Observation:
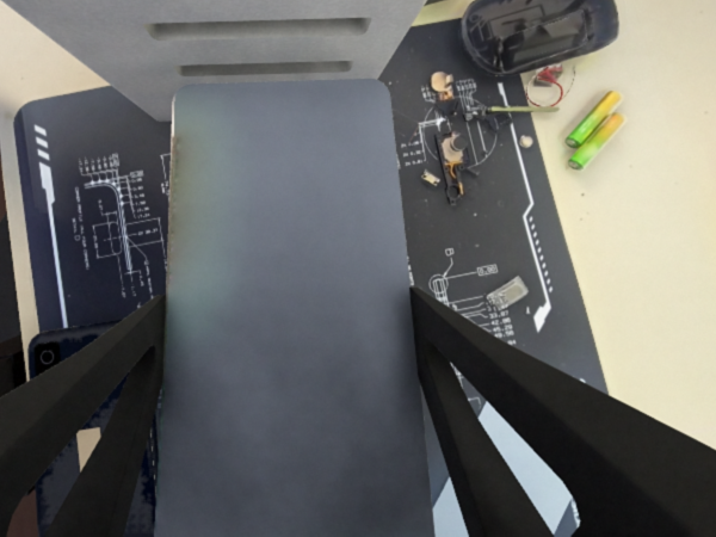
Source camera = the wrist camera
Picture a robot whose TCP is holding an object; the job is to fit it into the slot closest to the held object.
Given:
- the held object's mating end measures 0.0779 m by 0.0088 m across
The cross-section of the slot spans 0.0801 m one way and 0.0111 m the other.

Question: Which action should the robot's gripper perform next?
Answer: Swing the object's tail end 7 degrees further from the camera, pivoting on its leading end. Move the object 8 mm to the left and 4 mm nearer to the camera. Then slide it straight in.
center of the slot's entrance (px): (258, 29)
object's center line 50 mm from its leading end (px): (285, 219)
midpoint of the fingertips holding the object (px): (288, 305)
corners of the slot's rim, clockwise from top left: (141, 23), (372, 17), (365, 35), (154, 41)
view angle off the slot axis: 59 degrees
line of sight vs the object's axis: 60 degrees
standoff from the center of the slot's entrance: 19 mm
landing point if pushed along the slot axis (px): (280, 35)
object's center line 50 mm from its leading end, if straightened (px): (284, 220)
